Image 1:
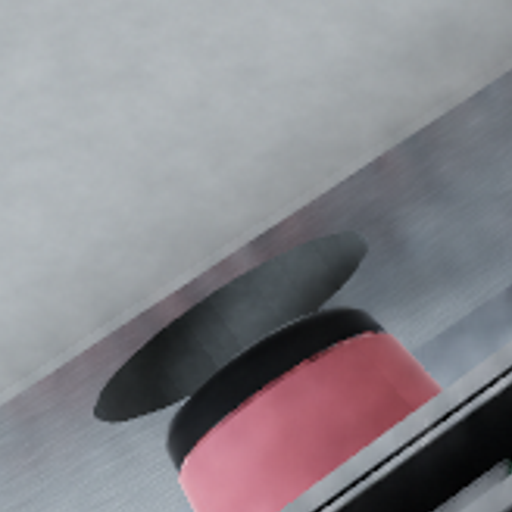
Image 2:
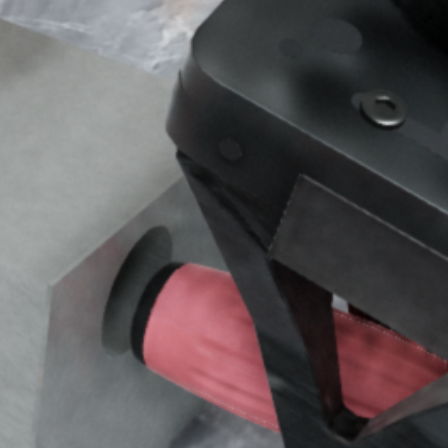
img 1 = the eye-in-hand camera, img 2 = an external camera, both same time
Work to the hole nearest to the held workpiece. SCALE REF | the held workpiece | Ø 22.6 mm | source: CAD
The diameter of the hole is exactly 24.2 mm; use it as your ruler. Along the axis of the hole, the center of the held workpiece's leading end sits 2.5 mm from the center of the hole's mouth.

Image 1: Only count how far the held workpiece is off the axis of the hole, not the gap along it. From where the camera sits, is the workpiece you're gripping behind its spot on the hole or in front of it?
Behind
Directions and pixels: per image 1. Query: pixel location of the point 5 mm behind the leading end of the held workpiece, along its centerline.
(291, 414)
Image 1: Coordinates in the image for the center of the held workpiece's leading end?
(254, 361)
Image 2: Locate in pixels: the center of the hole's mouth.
(137, 291)
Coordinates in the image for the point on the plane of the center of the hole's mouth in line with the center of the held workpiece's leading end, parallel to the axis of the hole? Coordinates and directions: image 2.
(135, 301)
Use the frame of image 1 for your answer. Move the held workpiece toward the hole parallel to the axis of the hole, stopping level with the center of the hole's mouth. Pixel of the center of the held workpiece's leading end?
(236, 335)
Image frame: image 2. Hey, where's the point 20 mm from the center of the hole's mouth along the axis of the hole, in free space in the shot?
(240, 334)
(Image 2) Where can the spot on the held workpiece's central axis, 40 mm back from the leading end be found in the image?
(361, 392)
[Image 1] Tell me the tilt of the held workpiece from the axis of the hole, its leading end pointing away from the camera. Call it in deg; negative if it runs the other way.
1
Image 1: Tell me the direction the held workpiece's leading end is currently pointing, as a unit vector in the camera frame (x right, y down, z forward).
[-0.59, -0.80, 0.12]
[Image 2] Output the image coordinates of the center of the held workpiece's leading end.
(148, 307)
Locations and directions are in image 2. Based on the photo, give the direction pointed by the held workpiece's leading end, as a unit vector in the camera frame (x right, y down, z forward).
[-0.86, -0.34, 0.39]
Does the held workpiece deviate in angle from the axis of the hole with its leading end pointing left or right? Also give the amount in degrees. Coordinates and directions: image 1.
left, 1°
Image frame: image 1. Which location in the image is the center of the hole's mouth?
(234, 328)
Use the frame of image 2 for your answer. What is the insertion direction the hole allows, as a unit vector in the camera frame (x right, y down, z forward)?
[-0.85, -0.35, 0.39]
